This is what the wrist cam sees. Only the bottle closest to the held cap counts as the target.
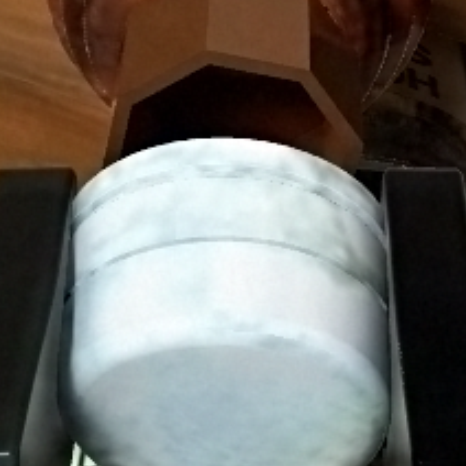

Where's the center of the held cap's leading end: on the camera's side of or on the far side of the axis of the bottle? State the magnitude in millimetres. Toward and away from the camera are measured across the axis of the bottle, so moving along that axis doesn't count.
4.0 mm to the far side
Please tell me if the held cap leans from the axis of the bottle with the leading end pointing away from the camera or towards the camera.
Towards
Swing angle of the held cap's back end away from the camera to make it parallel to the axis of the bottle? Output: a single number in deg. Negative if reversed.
-13
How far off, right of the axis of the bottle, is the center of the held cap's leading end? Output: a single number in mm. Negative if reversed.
0.2
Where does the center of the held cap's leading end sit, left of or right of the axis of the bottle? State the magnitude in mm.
0.2 mm right
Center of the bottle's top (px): (230, 163)
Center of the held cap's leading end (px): (229, 244)
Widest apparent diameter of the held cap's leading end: 332 px
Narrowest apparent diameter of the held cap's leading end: 214 px
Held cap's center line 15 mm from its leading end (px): (224, 384)
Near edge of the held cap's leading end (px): (235, 129)
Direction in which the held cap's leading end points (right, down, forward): [-0.02, -0.69, 0.73]
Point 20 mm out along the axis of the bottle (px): (223, 303)
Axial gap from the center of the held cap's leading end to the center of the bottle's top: 6.9 mm
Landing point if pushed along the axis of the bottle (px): (231, 199)
